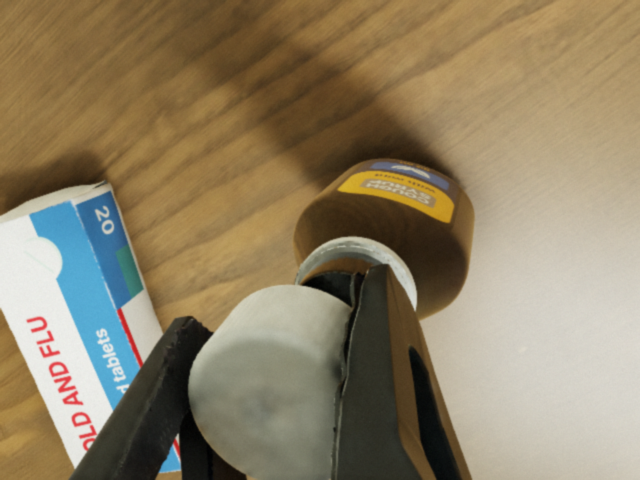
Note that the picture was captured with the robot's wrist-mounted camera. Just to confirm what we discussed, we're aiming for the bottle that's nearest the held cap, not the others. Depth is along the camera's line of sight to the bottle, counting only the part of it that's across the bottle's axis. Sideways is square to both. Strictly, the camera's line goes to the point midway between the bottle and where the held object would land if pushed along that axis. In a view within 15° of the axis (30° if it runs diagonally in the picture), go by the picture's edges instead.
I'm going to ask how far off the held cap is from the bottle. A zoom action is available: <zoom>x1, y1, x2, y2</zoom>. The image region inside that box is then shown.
<zoom>120, 100, 500, 480</zoom>
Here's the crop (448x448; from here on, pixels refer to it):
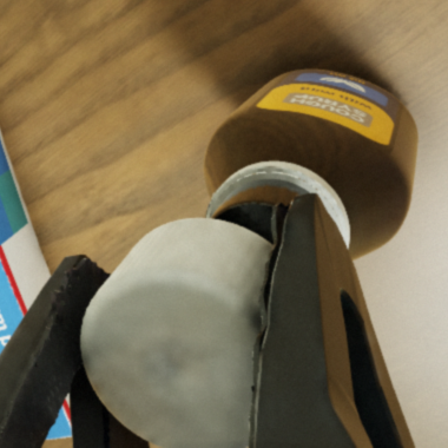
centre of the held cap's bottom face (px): [214, 309]
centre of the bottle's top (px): [258, 264]
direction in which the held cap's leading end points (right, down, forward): [0.28, -0.36, 0.89]
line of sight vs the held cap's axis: 36°
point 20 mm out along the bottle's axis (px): [232, 312]
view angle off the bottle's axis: 27°
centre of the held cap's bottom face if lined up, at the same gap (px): [212, 347]
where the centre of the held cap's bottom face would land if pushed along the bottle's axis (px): [260, 232]
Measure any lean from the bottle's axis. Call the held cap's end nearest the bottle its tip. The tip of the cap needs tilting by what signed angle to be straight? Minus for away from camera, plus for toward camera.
-5°
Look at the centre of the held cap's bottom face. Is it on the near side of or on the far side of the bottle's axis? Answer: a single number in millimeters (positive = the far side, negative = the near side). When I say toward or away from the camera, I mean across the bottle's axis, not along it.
-5.9
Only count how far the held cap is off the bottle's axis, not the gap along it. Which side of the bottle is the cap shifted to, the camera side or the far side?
The camera side, 5.9 mm.
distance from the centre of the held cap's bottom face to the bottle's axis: 6.4 mm
